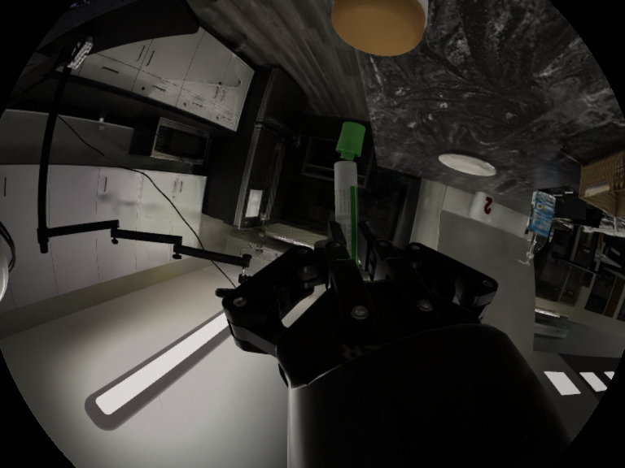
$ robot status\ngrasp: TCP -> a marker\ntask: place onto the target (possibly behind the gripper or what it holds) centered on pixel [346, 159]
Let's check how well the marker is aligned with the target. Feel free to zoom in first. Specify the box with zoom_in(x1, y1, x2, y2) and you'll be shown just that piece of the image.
zoom_in(290, 120, 390, 220)
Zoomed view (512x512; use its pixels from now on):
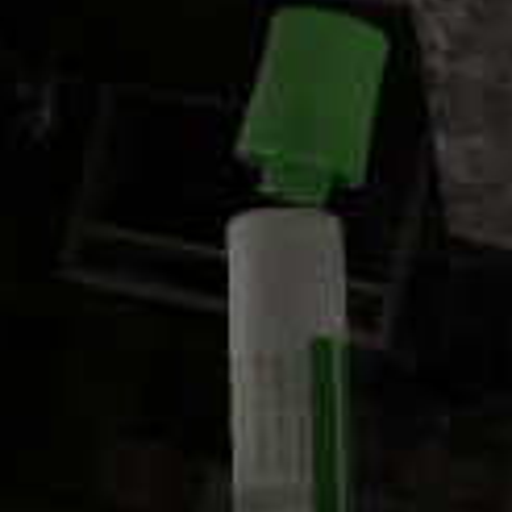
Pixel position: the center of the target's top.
[291, 200]
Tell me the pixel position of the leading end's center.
[284, 221]
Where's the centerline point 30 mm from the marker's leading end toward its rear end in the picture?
[291, 421]
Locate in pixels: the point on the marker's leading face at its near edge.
[286, 205]
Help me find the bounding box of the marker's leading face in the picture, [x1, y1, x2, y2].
[227, 205, 341, 236]
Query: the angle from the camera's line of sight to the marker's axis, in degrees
75°
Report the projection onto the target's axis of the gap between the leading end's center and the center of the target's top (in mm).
2.5 mm
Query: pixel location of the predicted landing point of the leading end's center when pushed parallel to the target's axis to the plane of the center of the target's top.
[288, 206]
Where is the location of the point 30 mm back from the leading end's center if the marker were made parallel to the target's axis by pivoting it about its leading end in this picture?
[237, 416]
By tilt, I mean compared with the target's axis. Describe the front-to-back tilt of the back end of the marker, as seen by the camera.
Leaning toward the camera
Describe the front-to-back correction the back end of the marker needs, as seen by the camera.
Leaning away from the camera
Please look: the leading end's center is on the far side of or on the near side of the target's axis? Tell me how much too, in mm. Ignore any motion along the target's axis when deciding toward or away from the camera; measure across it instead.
Unclear from this view: probably between 3.0 mm to the near side and 13.0 mm to the far side. A closer look or another angle would help.
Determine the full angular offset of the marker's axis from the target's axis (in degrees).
17°
